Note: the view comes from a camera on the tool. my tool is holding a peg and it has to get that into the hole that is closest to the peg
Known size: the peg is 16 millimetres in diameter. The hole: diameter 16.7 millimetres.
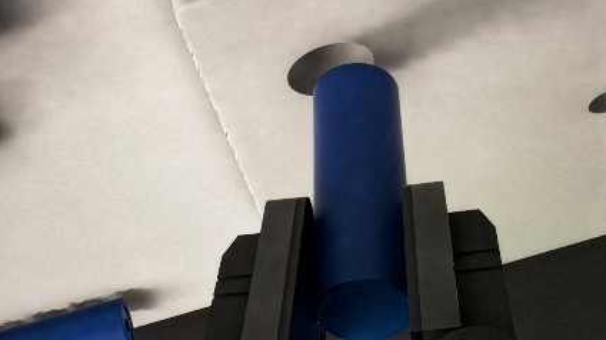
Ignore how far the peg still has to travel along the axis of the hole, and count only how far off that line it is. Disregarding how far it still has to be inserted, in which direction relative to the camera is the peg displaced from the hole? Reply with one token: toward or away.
toward

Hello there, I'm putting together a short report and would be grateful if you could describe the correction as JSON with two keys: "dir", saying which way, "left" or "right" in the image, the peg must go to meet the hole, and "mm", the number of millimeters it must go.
{"dir": "left", "mm": 3.2}

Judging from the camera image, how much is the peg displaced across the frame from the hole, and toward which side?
3.2 mm toward the right

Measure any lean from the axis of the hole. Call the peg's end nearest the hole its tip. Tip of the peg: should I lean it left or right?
Left.

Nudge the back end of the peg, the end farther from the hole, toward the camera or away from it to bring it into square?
Away from it
